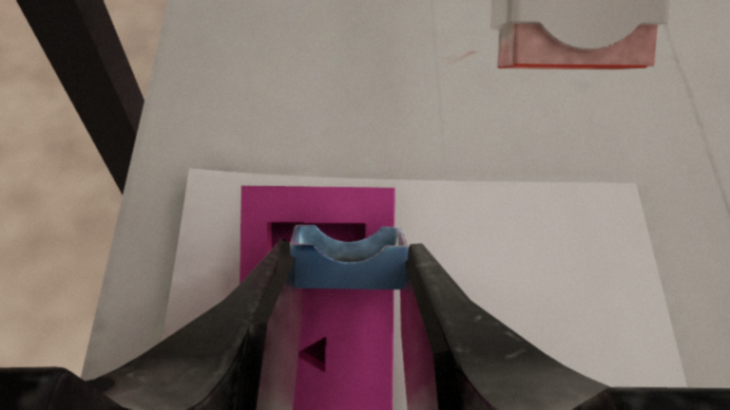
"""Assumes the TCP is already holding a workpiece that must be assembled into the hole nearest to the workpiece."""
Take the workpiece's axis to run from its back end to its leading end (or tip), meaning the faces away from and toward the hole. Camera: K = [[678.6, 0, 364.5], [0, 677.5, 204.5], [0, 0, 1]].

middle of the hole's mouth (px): (316, 243)
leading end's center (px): (348, 245)
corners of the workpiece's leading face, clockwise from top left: (294, 224), (402, 226), (400, 266), (294, 264)
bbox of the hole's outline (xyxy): [266, 222, 366, 264]
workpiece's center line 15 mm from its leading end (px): (348, 267)
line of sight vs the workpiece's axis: 16°
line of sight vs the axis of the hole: 4°
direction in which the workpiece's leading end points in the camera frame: [-0.04, -0.22, 0.97]
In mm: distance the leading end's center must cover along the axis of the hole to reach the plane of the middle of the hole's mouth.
Can't tell exactly when looking along the axis: probably 10 to 28 mm. A look from the side would help.
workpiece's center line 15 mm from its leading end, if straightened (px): (348, 249)
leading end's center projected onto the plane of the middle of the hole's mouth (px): (348, 242)
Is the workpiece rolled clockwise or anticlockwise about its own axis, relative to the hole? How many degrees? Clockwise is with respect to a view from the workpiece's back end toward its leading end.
clockwise, 1°
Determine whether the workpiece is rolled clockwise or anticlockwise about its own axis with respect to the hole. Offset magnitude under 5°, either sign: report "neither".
neither
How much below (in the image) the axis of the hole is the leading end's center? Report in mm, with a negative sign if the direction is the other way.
0
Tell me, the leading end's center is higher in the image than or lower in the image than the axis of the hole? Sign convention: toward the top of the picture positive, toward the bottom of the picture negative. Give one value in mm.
0
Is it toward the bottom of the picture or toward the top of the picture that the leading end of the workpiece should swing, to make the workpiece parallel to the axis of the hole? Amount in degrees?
down, 14°
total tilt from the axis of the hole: 14°
